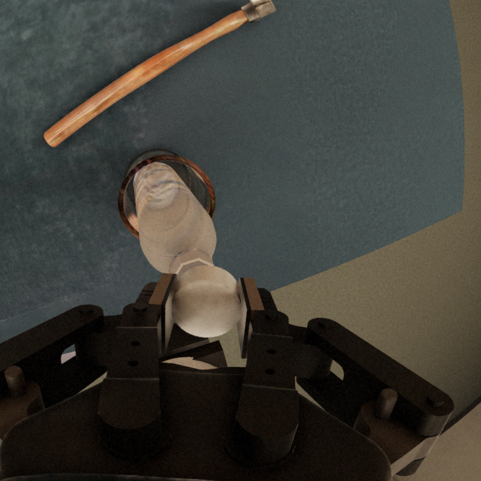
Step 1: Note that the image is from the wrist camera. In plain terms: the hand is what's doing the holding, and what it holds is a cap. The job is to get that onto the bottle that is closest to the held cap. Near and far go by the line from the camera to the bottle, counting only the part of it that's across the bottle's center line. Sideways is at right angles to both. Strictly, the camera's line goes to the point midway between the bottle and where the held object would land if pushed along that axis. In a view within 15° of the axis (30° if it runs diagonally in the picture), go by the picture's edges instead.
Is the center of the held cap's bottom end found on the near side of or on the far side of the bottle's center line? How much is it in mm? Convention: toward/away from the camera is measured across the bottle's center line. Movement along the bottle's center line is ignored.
5.7 mm to the near side
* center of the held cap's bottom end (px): (207, 294)
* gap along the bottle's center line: 26.4 mm

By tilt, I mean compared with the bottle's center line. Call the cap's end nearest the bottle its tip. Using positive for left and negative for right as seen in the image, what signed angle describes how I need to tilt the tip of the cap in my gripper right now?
14.5°

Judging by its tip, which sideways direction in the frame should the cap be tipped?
Left
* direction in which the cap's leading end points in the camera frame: [0.05, -0.35, 0.93]
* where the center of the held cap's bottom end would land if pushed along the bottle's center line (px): (195, 269)
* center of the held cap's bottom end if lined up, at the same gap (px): (206, 305)
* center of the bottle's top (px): (195, 279)
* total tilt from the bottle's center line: 15.5°
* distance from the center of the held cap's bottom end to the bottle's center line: 6.1 mm
